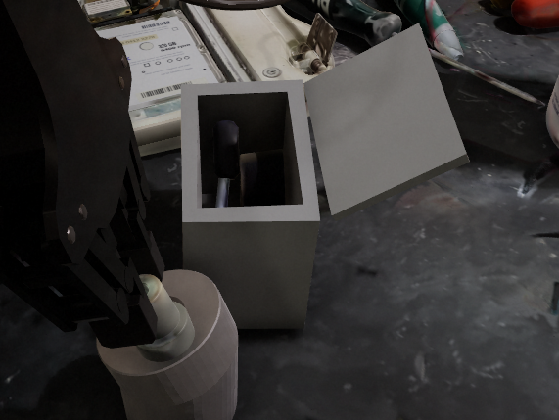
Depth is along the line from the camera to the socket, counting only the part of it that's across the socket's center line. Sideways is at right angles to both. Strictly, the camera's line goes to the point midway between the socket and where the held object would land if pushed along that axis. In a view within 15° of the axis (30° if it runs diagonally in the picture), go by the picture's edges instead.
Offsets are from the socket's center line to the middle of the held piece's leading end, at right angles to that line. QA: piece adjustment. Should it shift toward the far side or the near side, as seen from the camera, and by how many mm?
Far side, 15 mm

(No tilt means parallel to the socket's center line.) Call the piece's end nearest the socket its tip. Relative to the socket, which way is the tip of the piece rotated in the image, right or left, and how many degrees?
Left, 6 degrees

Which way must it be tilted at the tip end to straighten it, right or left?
right
